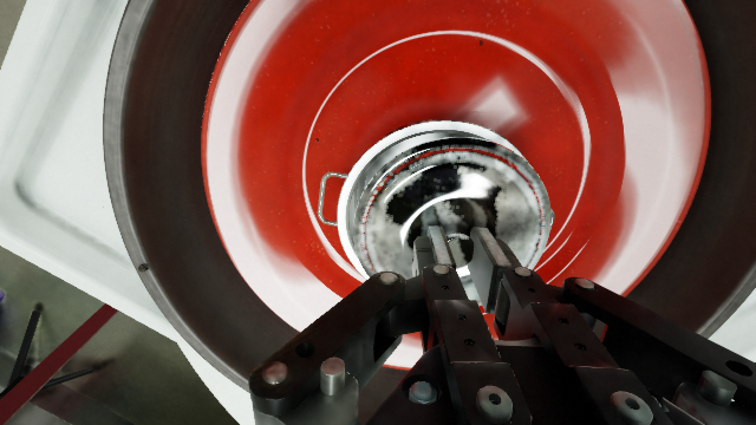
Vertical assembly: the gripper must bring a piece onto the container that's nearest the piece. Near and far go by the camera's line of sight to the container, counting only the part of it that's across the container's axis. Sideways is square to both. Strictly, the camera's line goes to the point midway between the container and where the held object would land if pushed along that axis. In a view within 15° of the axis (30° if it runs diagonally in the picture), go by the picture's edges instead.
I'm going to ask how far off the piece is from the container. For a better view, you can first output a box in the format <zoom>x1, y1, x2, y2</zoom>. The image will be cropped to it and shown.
<zoom>300, 0, 670, 370</zoom>
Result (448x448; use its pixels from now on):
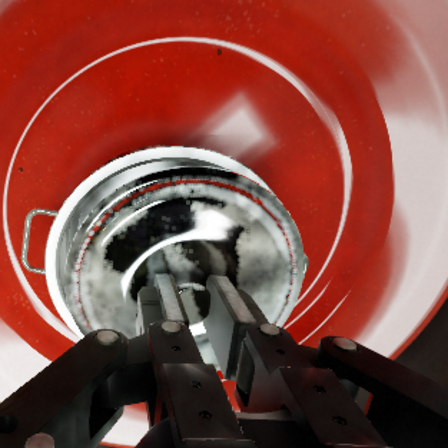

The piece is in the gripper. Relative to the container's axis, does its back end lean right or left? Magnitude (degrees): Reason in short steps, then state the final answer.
Leading end at (182, 282)
10 mm back along its center line: (186, 295)
If it were straight, that would be at (186, 295)
The difference has a component of 0.1 px right
At about 2.6 px/mm, that's 0.1 / 2.6 = 0.0 mm
Its back end leans asin(0.0 / 10) = 0° that way
So: 0°

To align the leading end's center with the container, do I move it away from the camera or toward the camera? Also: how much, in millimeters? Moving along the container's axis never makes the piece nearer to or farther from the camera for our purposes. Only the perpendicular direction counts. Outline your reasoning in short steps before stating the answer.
Leading end at (182, 282), container at (166, 270)
Gap along the axis ≈ 1.4 mm
Pushed straight on, it lands at (181, 281)
Its miss has a component of 15.2 px away from the camera
Scale that way ≈ 2.13 px/mm
Offset = 15.2 / 2.13 = 7.1 mm
So: Toward, 7.1 mm

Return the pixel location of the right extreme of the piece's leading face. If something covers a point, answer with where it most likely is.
(302, 246)

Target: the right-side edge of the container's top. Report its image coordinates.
(291, 231)

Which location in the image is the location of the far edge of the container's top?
(197, 362)

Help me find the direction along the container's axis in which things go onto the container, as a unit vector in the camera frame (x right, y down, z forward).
[0.02, -0.43, 0.90]

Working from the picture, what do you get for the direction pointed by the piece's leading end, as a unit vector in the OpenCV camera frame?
[0.02, -0.42, 0.91]

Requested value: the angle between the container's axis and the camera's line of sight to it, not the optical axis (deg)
28°

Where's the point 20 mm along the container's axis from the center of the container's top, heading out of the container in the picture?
(174, 294)
